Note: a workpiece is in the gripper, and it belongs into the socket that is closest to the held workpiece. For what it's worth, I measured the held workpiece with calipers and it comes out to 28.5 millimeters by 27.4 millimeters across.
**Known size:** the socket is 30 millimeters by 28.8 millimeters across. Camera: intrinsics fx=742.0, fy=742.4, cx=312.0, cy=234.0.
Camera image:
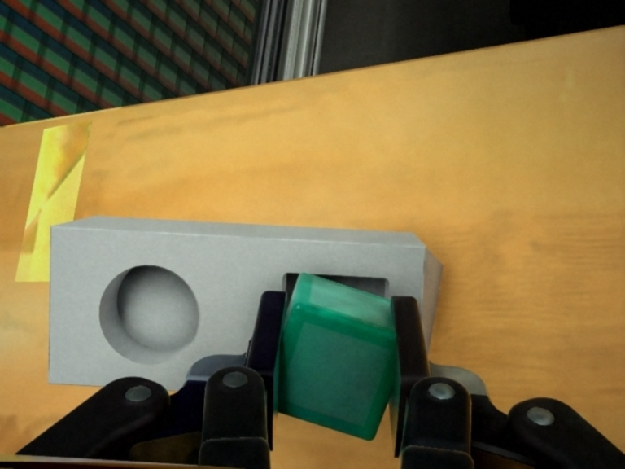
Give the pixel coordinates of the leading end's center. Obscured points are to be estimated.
[334, 332]
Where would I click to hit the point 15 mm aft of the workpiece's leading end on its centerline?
[334, 352]
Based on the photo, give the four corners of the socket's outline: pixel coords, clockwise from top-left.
[282, 272], [389, 278], [383, 378], [278, 372]
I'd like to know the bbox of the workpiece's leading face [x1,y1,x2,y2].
[269, 269, 401, 393]
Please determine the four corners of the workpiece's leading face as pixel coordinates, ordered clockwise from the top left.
[300, 269], [401, 302], [368, 393], [269, 361]
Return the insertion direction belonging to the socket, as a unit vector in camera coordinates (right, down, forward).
[0.04, -0.10, 0.99]
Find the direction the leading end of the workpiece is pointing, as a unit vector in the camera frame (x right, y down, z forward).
[0.03, -0.21, 0.98]
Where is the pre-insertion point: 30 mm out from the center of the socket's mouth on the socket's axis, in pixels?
[332, 353]
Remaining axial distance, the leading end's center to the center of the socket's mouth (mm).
Can't tell exactly when looking along the axis: probably 0 to 13 mm. A side view would settle it.
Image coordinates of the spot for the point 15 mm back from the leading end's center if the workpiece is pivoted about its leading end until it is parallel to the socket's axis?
[334, 346]
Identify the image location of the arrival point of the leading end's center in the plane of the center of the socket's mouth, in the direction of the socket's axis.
[335, 325]
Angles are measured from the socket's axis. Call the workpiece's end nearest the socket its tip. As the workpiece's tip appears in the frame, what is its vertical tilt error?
Tip tilted up
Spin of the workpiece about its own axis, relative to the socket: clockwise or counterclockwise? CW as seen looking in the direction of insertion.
clockwise
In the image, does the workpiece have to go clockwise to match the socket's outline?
No.
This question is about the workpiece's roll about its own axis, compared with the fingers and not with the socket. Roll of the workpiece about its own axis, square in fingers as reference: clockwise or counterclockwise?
clockwise
